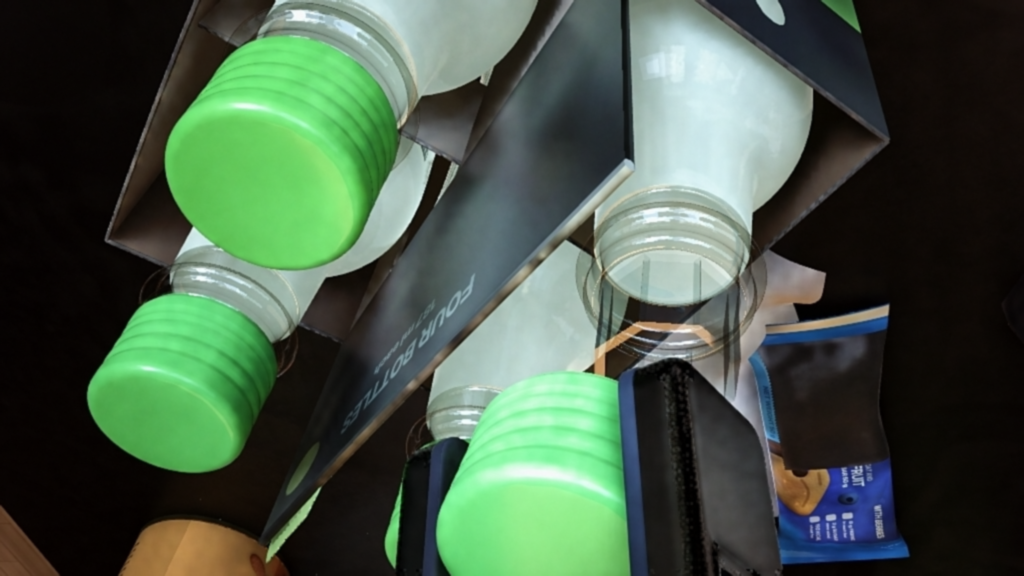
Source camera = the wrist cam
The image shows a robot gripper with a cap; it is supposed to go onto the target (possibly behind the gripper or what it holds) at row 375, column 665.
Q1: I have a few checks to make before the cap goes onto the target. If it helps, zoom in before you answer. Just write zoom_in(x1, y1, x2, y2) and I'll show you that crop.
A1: zoom_in(350, 56, 870, 576)
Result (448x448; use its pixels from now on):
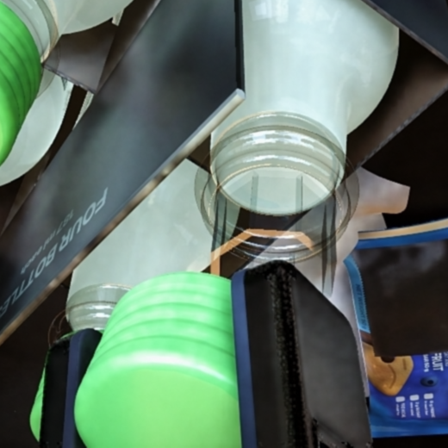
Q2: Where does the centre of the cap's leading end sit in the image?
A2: x=200, y=344
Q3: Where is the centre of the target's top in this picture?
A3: x=271, y=275
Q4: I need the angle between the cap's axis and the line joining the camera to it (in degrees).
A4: 42°
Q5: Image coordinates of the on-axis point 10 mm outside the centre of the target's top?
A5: x=269, y=324
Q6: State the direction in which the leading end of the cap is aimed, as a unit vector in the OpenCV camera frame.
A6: [0.25, -0.50, 0.83]
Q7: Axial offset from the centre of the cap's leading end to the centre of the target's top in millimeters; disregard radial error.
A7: 19.1 mm
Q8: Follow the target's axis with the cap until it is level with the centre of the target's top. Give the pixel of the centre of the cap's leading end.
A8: x=212, y=247
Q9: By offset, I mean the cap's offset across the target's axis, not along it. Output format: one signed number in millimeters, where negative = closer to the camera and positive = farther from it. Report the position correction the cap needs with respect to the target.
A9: 4.8
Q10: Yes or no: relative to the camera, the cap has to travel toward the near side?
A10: No
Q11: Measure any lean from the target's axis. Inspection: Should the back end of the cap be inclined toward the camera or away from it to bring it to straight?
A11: The back end should be inclined 10° away from the camera.
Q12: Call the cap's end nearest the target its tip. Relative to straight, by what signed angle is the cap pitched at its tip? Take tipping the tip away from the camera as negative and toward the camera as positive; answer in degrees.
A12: -10°
